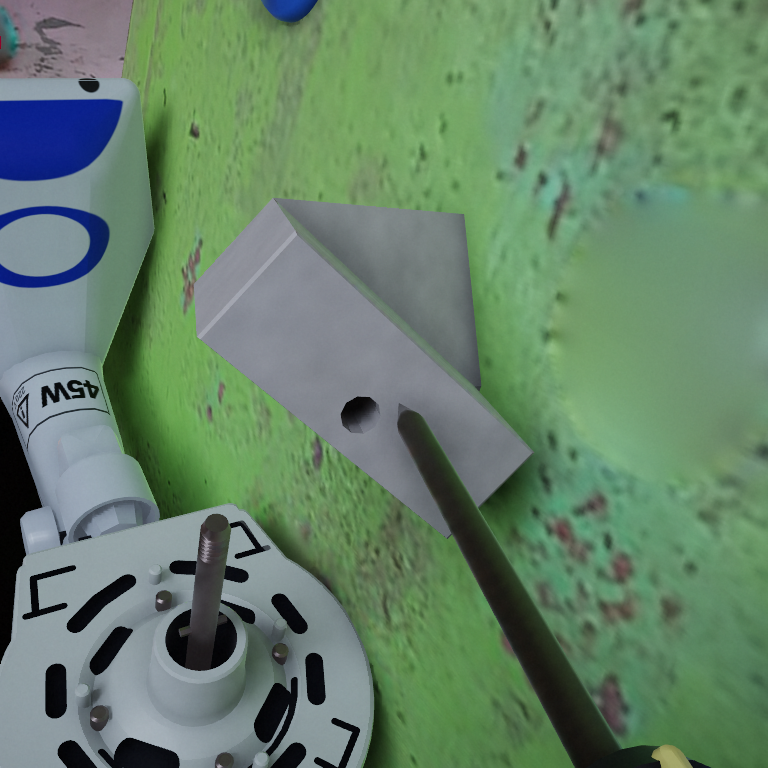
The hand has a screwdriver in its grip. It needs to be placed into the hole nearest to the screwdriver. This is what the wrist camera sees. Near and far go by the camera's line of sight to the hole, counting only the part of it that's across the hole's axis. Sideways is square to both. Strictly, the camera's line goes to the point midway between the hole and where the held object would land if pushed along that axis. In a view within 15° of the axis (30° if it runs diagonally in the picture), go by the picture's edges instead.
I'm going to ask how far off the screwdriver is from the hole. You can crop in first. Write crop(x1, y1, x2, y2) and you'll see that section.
crop(270, 290, 470, 490)
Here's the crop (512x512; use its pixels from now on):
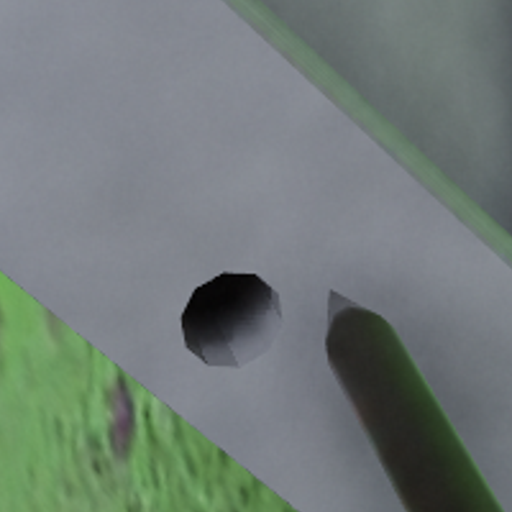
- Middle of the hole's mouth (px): [232, 320]
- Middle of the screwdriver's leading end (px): [329, 289]
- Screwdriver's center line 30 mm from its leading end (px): [437, 481]
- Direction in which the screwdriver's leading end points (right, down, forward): [-0.24, -0.44, 0.87]
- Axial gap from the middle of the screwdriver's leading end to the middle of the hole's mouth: 4.7 mm
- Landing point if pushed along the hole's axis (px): [316, 268]
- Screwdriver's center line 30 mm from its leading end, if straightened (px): [430, 446]

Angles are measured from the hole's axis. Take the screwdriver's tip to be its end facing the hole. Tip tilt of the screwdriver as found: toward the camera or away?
As found, the tip is tilted 5° toward the camera.

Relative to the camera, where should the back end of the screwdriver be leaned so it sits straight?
Toward the camera

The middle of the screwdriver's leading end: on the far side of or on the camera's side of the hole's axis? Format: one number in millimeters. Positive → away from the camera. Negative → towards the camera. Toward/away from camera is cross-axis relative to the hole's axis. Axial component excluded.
-0.2

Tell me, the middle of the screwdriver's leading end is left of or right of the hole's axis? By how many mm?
Right, 8.4 mm
